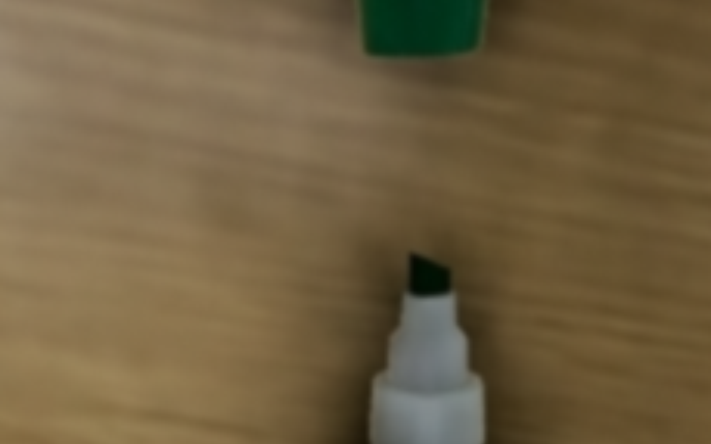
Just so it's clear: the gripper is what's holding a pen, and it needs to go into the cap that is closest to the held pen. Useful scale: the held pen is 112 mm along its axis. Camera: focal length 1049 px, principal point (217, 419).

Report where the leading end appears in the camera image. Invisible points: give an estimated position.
(423, 252)

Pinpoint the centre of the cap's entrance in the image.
(421, 50)

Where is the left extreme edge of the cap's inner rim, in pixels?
(368, 53)

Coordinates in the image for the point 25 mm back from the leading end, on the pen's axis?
(420, 416)

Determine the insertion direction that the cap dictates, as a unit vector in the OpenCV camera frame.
[-0.07, -0.91, -0.42]

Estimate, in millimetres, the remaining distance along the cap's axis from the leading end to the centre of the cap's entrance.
28 mm

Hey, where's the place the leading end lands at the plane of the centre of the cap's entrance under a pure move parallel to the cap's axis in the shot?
(426, 48)

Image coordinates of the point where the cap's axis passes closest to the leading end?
(418, 257)

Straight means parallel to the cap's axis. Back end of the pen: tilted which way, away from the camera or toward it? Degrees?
Toward the camera, 6°

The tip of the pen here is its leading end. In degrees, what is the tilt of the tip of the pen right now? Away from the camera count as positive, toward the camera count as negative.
+6°

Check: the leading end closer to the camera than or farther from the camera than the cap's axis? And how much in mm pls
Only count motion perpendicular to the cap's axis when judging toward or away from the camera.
Can't tell exactly from this view: somewhere between 9 mm closer and 7 mm farther. A closer look or another angle would help.

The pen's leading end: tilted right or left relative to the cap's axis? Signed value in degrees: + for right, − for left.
0
